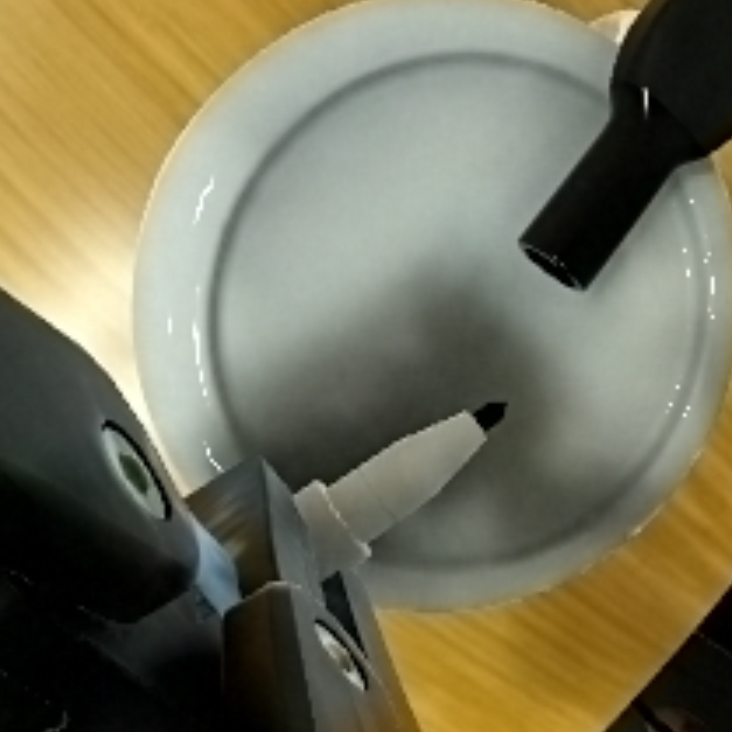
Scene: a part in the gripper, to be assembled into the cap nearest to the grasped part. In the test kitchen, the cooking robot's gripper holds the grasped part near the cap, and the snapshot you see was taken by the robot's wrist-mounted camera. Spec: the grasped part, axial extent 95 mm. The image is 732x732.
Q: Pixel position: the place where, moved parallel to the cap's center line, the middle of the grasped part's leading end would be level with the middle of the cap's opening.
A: x=593, y=290
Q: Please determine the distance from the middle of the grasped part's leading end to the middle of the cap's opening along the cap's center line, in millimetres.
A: 15
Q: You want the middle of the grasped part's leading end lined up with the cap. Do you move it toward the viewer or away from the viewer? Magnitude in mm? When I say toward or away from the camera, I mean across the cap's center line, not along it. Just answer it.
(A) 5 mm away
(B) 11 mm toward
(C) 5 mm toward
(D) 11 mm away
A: A
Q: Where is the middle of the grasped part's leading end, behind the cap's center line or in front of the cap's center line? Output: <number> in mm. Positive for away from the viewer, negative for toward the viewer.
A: -5
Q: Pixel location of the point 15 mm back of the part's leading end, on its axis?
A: x=391, y=485
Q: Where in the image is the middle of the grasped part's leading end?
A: x=507, y=402
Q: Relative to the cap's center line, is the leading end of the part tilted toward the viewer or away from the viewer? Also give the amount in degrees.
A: 4.6 deg away
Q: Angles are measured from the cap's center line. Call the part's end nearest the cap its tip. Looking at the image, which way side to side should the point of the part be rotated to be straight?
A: Left
